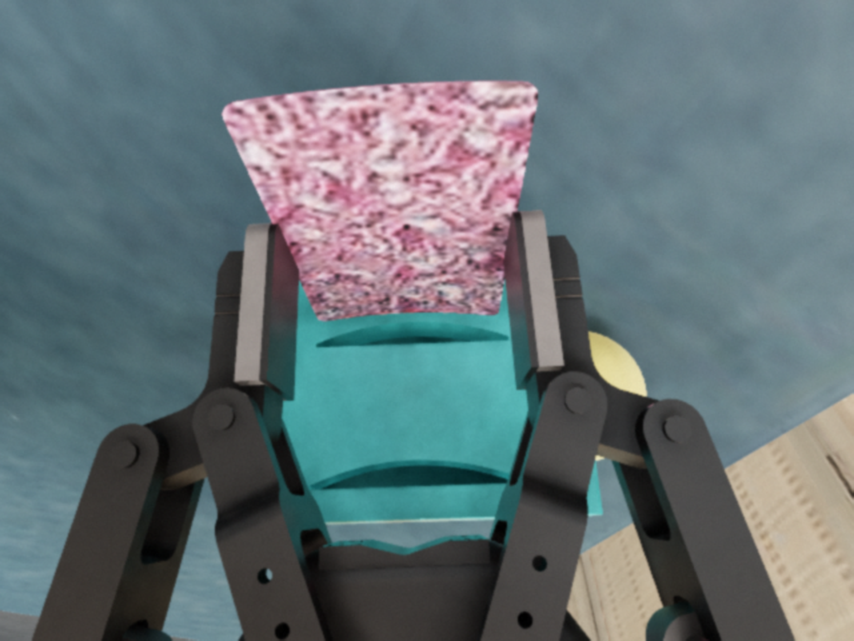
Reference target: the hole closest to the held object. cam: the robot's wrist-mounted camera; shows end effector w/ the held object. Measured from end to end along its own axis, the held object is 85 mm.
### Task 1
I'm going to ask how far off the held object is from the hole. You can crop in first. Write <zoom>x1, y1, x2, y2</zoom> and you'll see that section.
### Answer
<zoom>240, 20, 700, 480</zoom>
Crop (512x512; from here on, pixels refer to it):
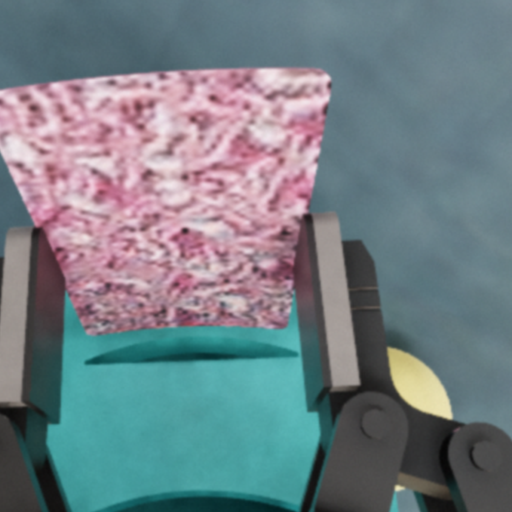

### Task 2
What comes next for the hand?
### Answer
Tilt the held object's back end 6° toward the viewer, pivoting on its leading end. Shift the held object 5 mm toward the viewer. Then push it straight in.
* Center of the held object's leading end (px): (187, 329)
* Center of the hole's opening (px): (191, 348)
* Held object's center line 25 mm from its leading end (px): (180, 282)
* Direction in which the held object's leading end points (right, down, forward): [0.03, 0.45, 0.89]
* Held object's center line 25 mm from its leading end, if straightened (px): (181, 291)
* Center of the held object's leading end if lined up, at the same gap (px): (190, 345)
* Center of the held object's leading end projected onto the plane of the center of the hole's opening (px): (187, 333)
